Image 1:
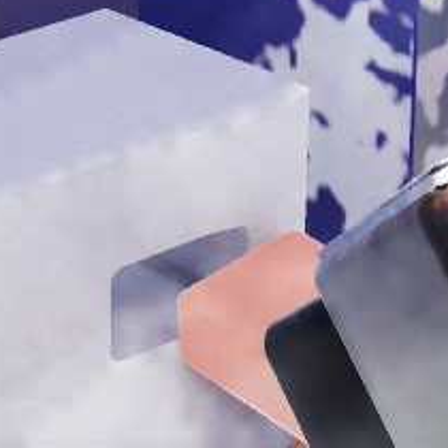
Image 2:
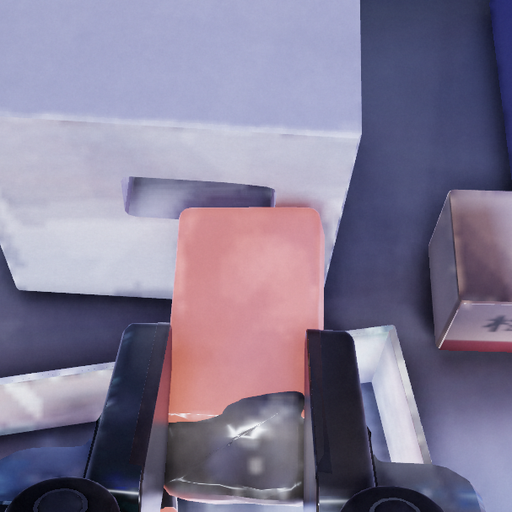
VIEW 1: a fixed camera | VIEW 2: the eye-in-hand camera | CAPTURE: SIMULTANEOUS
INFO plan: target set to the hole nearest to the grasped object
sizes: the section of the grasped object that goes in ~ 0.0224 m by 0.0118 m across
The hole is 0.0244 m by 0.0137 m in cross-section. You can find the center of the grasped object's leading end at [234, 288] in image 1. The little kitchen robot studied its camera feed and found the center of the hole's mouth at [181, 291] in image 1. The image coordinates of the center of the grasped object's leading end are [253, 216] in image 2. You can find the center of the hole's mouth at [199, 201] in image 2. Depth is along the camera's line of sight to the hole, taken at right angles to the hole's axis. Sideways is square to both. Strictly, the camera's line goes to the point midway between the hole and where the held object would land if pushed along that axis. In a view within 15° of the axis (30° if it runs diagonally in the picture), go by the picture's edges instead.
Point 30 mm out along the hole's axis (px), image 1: [348, 375]
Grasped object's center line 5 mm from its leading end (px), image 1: [261, 305]
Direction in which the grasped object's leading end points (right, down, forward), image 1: [-0.64, -0.40, 0.65]
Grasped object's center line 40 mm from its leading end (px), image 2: [240, 478]
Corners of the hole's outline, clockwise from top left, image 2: [120, 175], [277, 185], [272, 225], [125, 216]
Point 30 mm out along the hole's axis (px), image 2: [183, 386]
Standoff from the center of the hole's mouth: 1 mm
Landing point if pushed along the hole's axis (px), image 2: [253, 210]
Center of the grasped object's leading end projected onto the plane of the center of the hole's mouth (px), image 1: [229, 286]
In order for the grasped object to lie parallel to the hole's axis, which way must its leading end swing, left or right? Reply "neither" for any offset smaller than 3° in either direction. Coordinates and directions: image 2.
neither
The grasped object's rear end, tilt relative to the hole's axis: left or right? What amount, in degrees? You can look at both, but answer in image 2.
0°
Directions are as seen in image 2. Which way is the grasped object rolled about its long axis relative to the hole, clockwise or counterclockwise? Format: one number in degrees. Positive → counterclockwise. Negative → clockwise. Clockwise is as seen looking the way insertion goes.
10
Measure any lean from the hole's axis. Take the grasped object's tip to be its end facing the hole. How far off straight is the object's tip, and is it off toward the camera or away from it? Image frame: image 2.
7°, toward the camera
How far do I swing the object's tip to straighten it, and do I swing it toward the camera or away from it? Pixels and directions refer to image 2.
7°, away from the camera
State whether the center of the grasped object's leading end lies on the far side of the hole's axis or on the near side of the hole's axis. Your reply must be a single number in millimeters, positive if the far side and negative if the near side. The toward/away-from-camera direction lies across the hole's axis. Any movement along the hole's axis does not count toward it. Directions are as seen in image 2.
2
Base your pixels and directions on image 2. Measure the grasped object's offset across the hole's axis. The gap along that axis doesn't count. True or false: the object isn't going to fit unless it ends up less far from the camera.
True
